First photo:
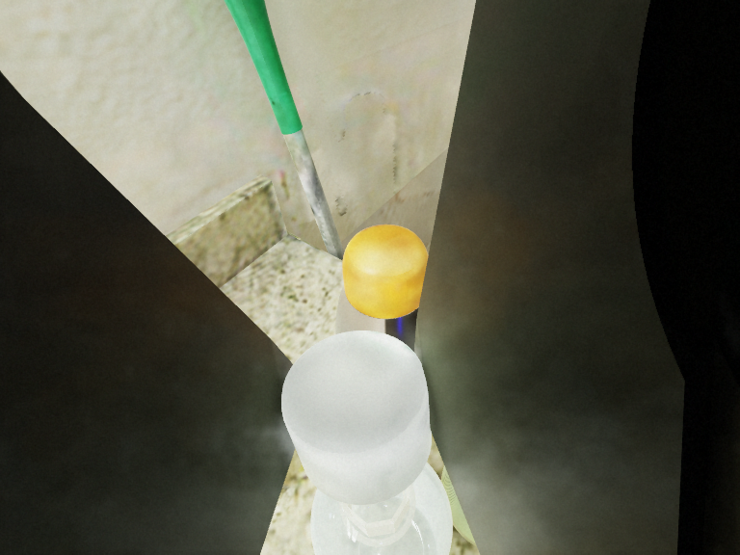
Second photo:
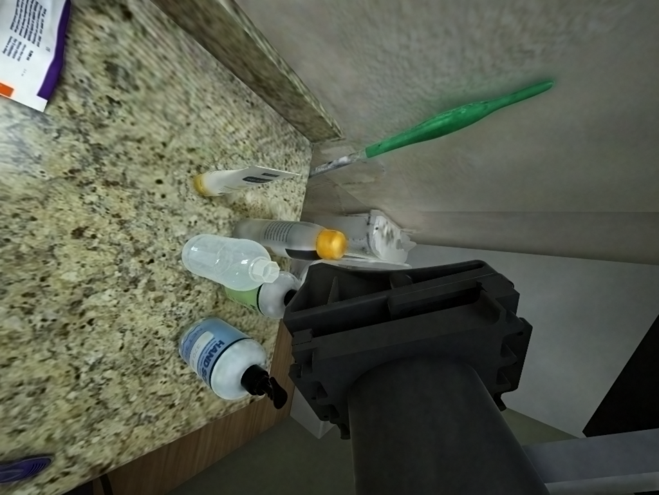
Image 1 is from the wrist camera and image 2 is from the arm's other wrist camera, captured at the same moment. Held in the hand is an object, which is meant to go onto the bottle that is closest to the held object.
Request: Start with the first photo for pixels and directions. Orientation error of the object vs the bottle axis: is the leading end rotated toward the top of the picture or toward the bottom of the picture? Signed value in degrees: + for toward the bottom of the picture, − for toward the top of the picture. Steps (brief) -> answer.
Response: Leading end at [365, 434]
10 mm back along its center line: [359, 408]
If it were straight, that would be at [361, 416]
The difference has a component of 8.6 px toward the top of the picture
At about 4.85 px/mm, that's 8.6 / 4.85 = 1.8 mm
Its rear end leans asin(1.8 / 10) = 10° that way, so its leading end points toward the bottom of the picture
Answer: 10
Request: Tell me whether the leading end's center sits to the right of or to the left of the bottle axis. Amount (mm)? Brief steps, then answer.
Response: Leading end at [365, 434], bottle at [374, 488]
Gap along the axis ≈ 56.8 mm
Pushed straight on, it lands at [378, 497]
Its miss has a component of 3.3 px to the right
Scale that way ≈ 3.02 px/mm
Offset = 3.3 / 3.02 = 1.1 mm
Answer: 1.1 mm right
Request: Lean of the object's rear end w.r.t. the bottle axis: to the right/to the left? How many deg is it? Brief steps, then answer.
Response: Leading end at [365, 434]
10 mm back along its center line: [359, 408]
If it were straight, that would be at [361, 416]
The difference has a component of 2.7 px to the left
At about 4.94 px/mm, that's 2.7 / 4.94 = 0.5 mm
Its rear end leans asin(0.5 / 10) = 3° that way, so its leading end points to the right
Answer: 3° left
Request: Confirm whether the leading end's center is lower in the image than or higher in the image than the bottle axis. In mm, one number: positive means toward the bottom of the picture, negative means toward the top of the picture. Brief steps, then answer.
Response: Leading end at [365, 434], bottle at [374, 488]
Gap along the axis ≈ 56.8 mm
Pushed straight on, it lands at [378, 497]
Its miss has a component of 9.0 px toward the bottom of the picture
Scale that way ≈ 3.37 px/mm
Offset = 9.0 / 3.37 = 2.7 mm
Answer: 2.7
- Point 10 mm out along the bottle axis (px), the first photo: [372, 479]
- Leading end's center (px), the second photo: [310, 285]
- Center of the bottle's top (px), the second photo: [270, 272]
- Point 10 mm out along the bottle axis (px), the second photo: [277, 273]
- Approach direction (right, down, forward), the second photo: [-0.80, -0.10, 0.59]
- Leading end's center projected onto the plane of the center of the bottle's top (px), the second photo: [269, 274]
